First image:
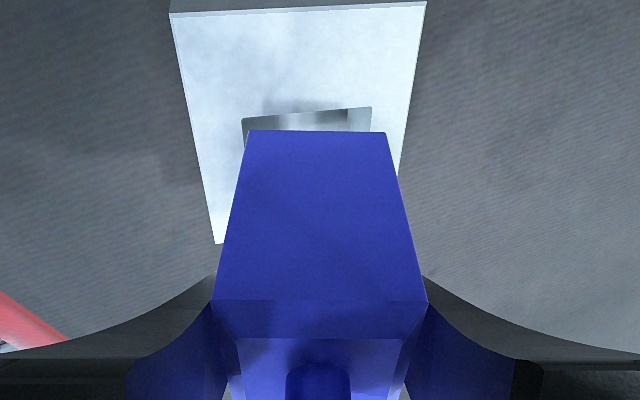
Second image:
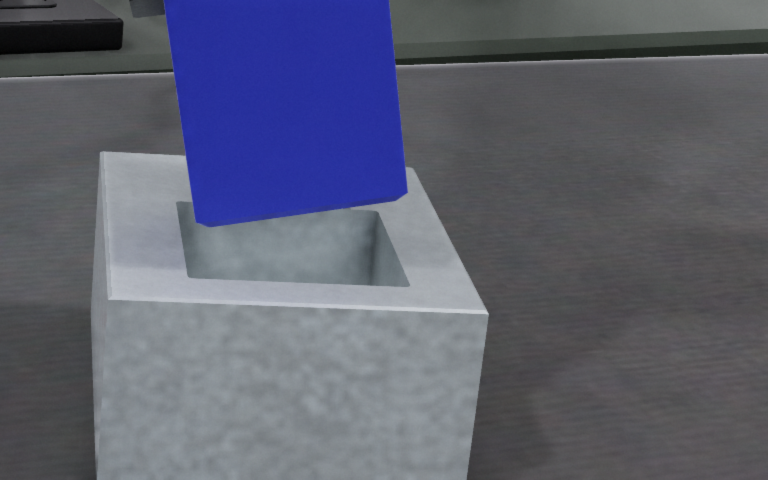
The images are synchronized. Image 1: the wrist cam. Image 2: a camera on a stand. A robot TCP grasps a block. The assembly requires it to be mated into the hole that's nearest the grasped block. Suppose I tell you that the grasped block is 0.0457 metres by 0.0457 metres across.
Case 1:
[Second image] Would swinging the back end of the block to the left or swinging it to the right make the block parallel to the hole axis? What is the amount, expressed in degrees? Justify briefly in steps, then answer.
Leading end at x=293, y=182
30 mm back along its center line: x=277, y=53
If it were straight, that would be at x=305, y=52
The difference has a component of 27.7 px to the left
At about 4.6 px/mm, that's 27.7 / 4.6 = 6.0 mm
Its back end leans asin(6.0 / 30) = 12° that way, so its leading end points to the right
So: 12° right
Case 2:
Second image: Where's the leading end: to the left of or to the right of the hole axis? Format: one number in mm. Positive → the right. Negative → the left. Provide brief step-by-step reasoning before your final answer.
Leading end at x=293, y=182, hole at x=288, y=242
Gap along the axis ≈ 13.5 mm
Pushed straight in, it lands at x=287, y=238
Its miss has a component of 1.0 px to the left
Scale that way ≈ 4.45 px/mm
Offset = 1.0 / 4.45 = 0.2 mm
So: -0.2
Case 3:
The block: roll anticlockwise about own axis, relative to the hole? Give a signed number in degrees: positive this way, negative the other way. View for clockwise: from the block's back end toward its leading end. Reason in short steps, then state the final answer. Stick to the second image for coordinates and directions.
Across its leading end, its midline runs from x=193, y=195 to x=391, y=168
Matched to the hole, that would run from x=193, y=196 to x=391, y=167
So it's rolled about 1° clockwise
So: -1
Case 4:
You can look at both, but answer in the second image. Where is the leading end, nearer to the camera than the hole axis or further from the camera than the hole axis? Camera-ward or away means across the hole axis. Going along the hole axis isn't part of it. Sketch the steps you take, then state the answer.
The second image: leading end at x=293, y=182, hole at x=288, y=242
The first image: leading end at x=316, y=182, hole at x=308, y=166
Let g be the gap along the axis, d the offset away from the second image's camera, and s the offset to the right in the second image
s ≈ -0.2 mm
In the second image it looks 13.5 mm out along the axis: 0.94 g + 0.35 d = 13.5
In the first image it looks 6.2 mm out along the axis: 0.61 g - 0.73 d + 0.31 s = 6.2
Solving: g = 13.4 mm, d = 2.6 mm
So: further
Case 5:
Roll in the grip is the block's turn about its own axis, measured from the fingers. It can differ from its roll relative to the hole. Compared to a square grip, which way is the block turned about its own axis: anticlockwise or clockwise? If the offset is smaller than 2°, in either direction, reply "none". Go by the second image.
none
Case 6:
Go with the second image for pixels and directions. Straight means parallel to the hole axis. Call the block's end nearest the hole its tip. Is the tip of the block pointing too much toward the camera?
No
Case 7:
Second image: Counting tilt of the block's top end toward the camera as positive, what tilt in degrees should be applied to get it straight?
-2°
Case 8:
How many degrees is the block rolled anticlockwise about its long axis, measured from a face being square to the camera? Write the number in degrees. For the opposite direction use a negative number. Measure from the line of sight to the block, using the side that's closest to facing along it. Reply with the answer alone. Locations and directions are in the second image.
3
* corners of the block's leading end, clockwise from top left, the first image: x=250, y=127, x=384, y=130, x=370, y=226, x=258, y=225
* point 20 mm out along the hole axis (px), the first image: x=319, y=198
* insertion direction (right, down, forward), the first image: [-0.21, -0.63, 0.74]
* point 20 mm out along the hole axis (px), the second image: x=296, y=158
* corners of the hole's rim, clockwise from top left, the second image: x=175, y=201, x=377, y=210, x=411, y=287, x=187, y=278
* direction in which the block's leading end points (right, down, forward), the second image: [0.10, 0.92, 0.37]
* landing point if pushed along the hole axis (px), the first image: x=308, y=161
